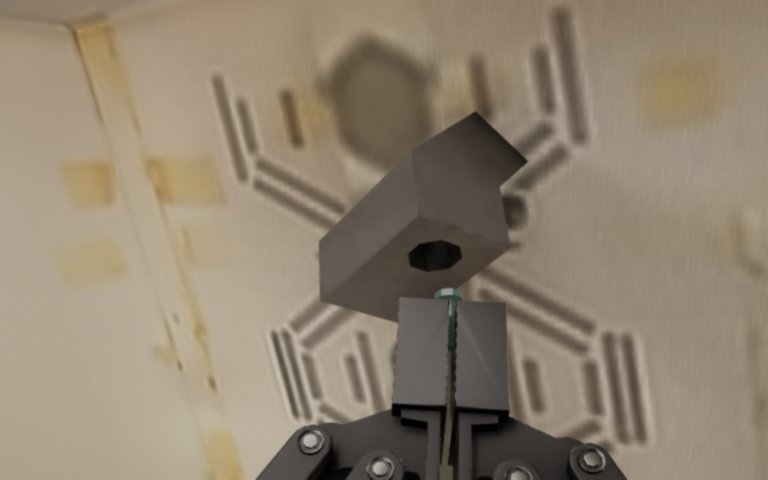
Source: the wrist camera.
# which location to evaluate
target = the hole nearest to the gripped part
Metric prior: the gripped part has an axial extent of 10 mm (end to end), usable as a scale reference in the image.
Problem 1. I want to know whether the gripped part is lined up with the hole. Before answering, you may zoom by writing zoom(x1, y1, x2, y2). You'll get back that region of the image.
zoom(350, 210, 510, 370)
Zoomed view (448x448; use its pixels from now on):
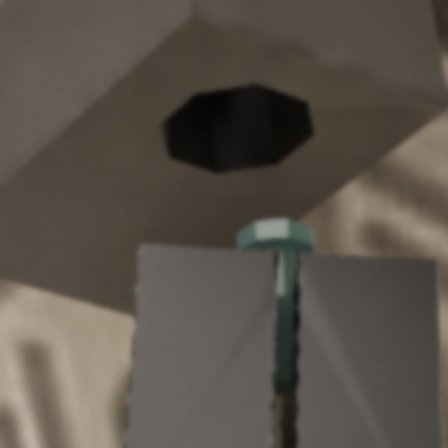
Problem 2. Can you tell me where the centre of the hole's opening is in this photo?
(237, 130)
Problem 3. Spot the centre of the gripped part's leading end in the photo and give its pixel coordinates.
(275, 230)
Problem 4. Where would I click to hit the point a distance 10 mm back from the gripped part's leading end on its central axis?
(283, 388)
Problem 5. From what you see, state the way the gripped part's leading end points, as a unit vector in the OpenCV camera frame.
[0.00, -0.87, 0.50]
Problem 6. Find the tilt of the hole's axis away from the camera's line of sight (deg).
56
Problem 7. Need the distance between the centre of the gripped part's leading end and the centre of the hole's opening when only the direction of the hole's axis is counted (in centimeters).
0.72
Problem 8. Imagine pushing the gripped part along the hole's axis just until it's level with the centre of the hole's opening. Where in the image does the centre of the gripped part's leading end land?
(263, 130)
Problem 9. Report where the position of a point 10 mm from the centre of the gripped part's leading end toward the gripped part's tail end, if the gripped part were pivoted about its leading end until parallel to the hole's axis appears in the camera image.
(294, 380)
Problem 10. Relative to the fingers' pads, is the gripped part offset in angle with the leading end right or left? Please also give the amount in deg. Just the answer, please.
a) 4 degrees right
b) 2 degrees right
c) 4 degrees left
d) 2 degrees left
c
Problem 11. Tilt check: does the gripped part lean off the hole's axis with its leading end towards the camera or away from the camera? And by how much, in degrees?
5 degrees towards
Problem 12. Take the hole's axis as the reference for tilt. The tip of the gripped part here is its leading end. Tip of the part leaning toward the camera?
Yes
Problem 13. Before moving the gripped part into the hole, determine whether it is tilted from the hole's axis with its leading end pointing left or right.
Right
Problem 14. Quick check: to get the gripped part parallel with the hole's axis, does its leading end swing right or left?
Left
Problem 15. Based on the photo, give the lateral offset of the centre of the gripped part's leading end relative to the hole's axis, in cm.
0.16
